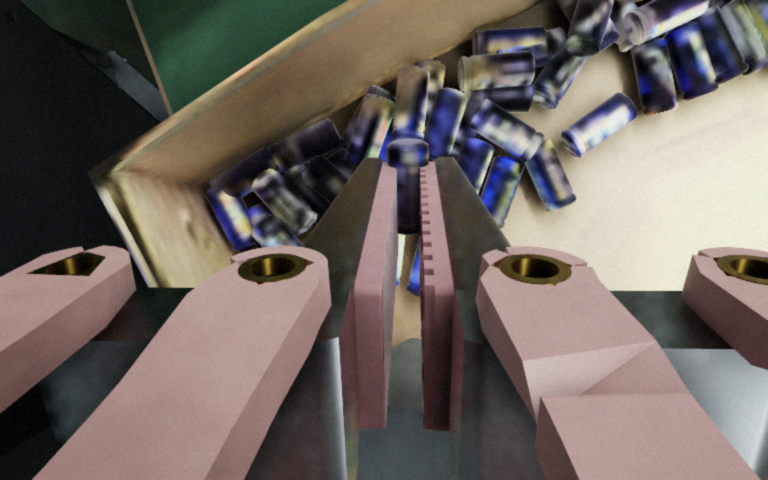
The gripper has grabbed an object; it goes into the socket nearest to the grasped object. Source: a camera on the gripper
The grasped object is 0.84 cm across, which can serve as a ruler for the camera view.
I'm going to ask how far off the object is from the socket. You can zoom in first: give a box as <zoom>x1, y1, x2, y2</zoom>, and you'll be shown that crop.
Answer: <zoom>270, 120, 610, 460</zoom>
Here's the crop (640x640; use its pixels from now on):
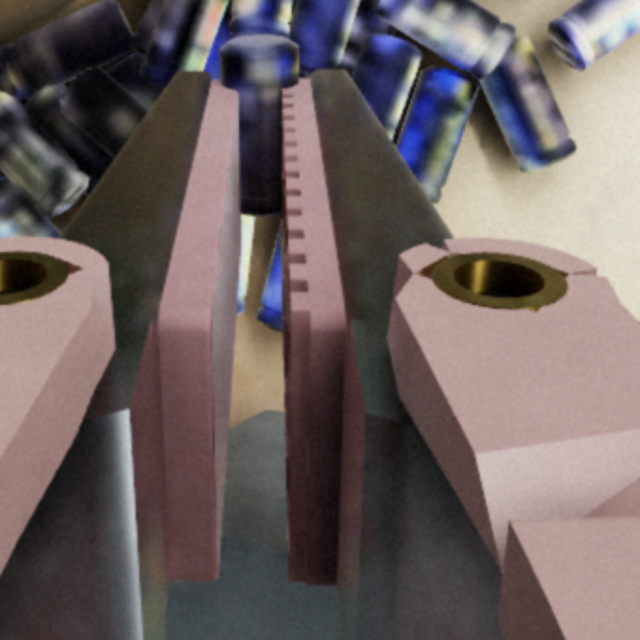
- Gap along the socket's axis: 32.3 mm
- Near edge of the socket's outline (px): (335, 525)
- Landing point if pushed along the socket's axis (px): (266, 490)
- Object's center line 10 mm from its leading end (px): (260, 118)
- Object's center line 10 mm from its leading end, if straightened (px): (260, 115)
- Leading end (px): (262, 205)
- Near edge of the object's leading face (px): (261, 219)
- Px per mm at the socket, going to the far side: 3.2
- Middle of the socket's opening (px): (333, 504)

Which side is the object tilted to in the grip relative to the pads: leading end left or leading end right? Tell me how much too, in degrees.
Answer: Right, 1 deg

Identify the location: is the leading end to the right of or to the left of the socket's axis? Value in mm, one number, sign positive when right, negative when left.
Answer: -7.3

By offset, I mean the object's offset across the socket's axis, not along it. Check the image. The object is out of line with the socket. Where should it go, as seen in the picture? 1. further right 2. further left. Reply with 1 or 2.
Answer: 1

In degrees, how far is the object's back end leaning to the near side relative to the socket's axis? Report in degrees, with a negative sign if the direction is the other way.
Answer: +19

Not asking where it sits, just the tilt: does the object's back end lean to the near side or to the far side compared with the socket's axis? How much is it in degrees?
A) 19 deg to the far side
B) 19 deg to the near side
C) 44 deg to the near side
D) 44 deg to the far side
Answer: B

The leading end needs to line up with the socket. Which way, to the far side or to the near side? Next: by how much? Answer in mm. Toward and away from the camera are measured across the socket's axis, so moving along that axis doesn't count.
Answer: Near side, 4.5 mm

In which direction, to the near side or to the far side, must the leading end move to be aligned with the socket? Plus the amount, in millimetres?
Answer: Near side, 4.5 mm
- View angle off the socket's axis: 71 deg
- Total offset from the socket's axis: 8.6 mm
